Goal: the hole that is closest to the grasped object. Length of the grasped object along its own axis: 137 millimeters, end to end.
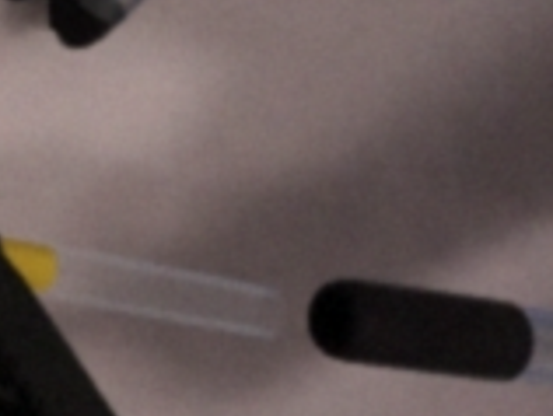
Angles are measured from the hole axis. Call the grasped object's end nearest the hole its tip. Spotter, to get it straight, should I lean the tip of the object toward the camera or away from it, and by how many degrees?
Toward the camera, 3°

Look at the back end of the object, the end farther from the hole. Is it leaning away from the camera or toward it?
Toward it

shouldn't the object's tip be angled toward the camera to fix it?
yes

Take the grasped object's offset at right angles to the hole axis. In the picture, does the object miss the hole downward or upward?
It misses downward in the picture.
